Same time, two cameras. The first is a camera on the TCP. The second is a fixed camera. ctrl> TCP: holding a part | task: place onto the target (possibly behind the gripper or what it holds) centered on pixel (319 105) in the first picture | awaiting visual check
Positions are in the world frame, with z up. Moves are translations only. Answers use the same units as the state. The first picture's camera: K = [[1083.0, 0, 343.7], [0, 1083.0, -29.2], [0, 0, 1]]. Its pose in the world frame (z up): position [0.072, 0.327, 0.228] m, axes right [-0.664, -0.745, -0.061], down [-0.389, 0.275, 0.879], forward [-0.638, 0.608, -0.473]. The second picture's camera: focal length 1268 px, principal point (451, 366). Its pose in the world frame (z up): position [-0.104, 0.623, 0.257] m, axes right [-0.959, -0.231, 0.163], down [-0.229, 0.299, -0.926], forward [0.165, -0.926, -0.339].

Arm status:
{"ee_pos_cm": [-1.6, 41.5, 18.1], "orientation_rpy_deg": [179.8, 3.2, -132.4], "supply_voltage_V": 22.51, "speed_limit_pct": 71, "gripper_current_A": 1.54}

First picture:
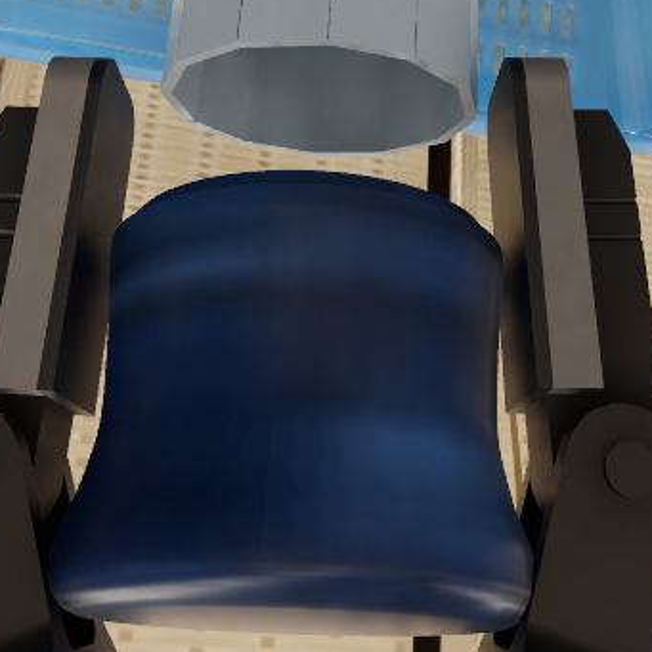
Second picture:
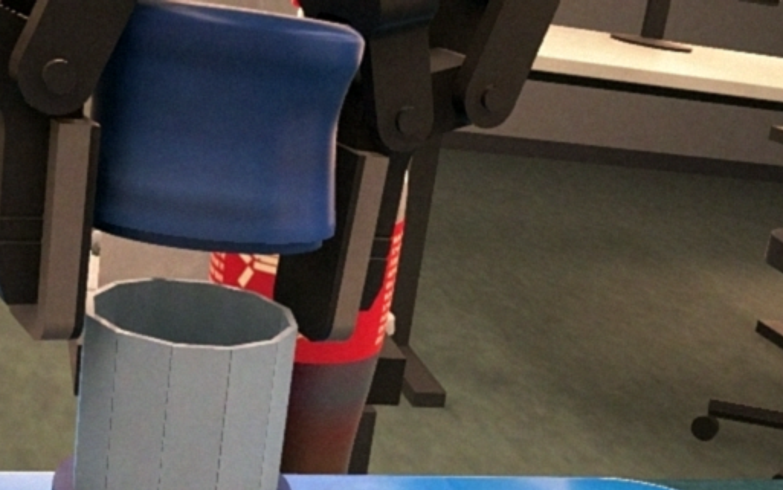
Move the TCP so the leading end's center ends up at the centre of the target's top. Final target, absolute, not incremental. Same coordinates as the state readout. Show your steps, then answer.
Now at [-1.6, 41.5, 18.1]
Move by [0.2, -0.2, -1.6]
x: -1.6 + 0.2 = -1.4
y: 41.5 - 0.2 = 41.3
z: 18.1 - 1.6 = 16.5
So: [-1.4, 41.3, 16.5]
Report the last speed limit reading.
71%
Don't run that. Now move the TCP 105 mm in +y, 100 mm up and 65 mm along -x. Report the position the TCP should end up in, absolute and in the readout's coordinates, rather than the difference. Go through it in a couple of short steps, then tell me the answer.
Now at [-1.6, 41.5, 18.1]
Move by [-6.5, 10.5, 10.0]
x: -1.6 - 6.5 = -8.1
y: 41.5 + 10.5 = 52.0
z: 18.1 + 10.0 = 28.1
So: [-8.1, 52.0, 28.1]
